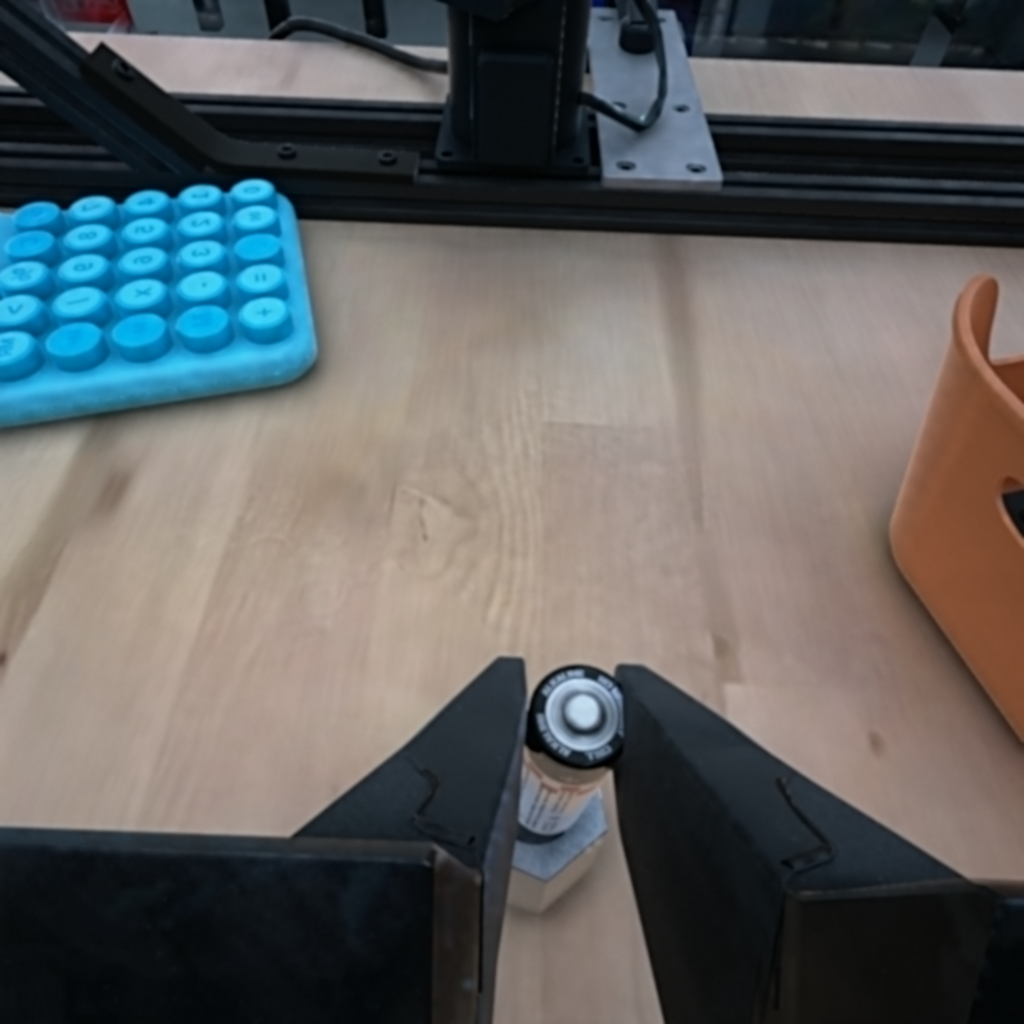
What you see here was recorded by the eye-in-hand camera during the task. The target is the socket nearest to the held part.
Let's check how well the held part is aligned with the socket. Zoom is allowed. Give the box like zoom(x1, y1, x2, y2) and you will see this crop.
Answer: zoom(370, 640, 690, 960)
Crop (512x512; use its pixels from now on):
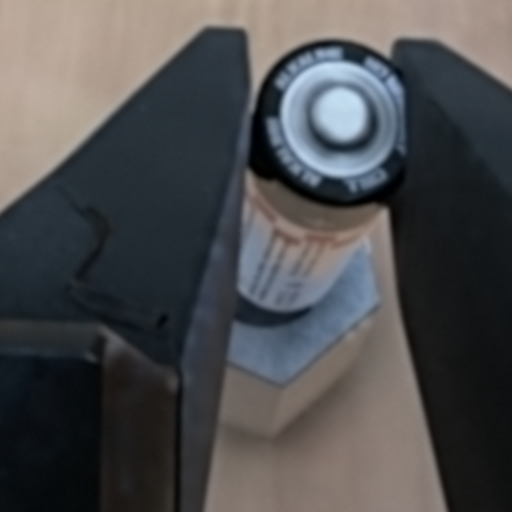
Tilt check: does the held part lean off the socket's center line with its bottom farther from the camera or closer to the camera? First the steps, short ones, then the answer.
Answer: If it were straight, the held part would be seen about 17° from end-on
It's seen about 13° from end-on
Its top leans 17 - 13 = 4° closer to the camera, so its bottom points farther from the camera
So: farther
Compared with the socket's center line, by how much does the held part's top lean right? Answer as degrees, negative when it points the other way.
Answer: 3
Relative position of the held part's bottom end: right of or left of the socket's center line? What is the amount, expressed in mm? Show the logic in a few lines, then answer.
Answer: Bottom at (282, 246), socket at (263, 253)
Gap along the axis ≈ 5.0 mm
Pushed straight in, it lands at (279, 259)
Its miss has a component of 17.0 px right
Scale that way ≈ 8.34 px/mm
Offset = 17.0 / 8.34 = 2.0 mm
So: right, 2.0 mm
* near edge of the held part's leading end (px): (270, 310)
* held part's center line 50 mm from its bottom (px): (341, 113)
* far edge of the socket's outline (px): (276, 185)
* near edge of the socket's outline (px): (249, 326)
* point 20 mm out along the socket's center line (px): (272, 197)
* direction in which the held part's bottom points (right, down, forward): [-0.06, 0.54, 0.84]
